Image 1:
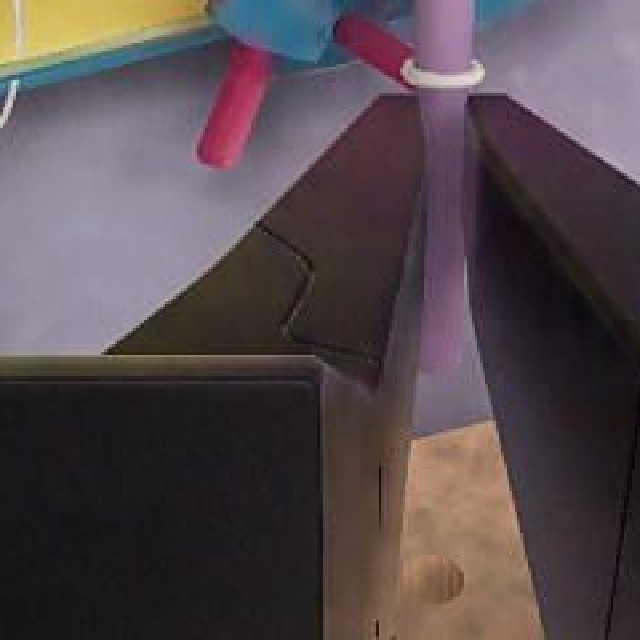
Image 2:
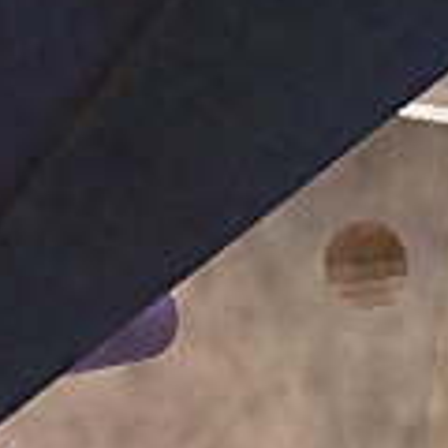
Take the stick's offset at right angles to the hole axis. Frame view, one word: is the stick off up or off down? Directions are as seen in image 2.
down
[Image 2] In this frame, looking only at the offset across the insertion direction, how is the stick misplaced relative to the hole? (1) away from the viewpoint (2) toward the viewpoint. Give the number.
1
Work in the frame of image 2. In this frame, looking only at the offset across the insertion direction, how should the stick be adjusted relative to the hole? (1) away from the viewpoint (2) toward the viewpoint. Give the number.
2
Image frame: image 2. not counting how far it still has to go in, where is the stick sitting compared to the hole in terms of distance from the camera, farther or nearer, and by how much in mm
farther, 1.2 mm
